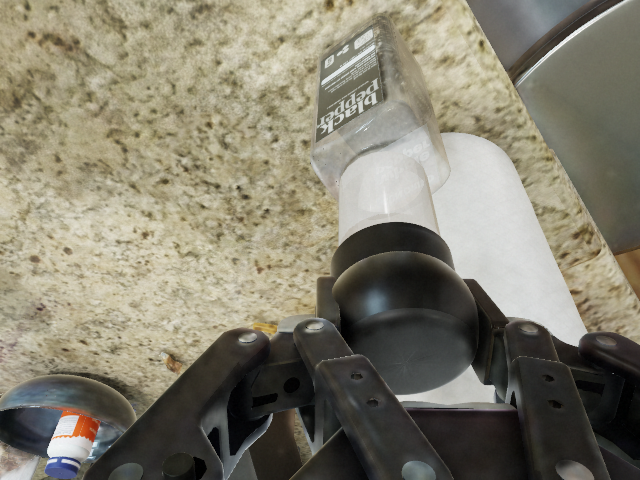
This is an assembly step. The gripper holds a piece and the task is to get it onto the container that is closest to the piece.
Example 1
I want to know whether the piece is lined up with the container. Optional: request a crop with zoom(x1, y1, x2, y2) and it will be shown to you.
zoom(230, 170, 510, 450)
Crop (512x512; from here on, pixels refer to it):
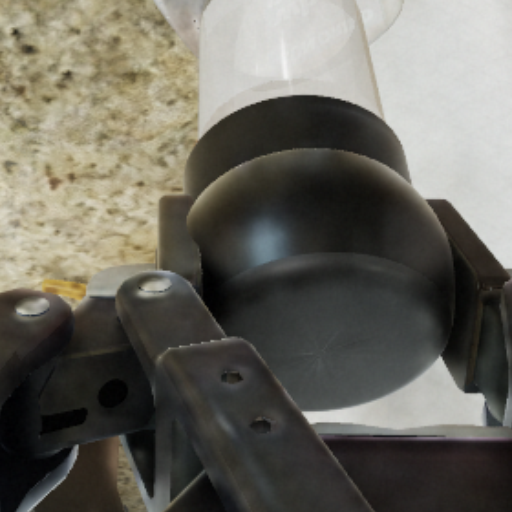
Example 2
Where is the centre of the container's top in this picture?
(292, 148)
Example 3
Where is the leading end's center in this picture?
(293, 180)
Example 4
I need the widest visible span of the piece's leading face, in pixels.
224
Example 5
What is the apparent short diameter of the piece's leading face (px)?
157
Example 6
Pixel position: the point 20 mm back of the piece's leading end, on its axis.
(304, 251)
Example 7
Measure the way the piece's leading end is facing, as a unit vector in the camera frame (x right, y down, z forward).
[0.01, -0.65, 0.76]
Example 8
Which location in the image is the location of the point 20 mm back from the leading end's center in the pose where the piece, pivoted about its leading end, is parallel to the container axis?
(301, 255)
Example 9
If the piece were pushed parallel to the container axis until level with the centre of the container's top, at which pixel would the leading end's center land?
(289, 147)
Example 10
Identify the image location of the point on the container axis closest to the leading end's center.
(295, 180)
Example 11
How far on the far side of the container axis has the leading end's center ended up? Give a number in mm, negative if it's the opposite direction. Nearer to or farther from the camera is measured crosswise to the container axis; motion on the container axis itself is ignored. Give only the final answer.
-0.3
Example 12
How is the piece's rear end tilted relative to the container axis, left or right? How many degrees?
2° right
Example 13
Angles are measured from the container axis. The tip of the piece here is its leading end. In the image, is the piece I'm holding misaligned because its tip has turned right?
No
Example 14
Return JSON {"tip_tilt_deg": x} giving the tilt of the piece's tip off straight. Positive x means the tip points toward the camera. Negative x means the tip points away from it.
{"tip_tilt_deg": -4}
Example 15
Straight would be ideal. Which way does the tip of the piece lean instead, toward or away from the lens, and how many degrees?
Away from the lens, 4°
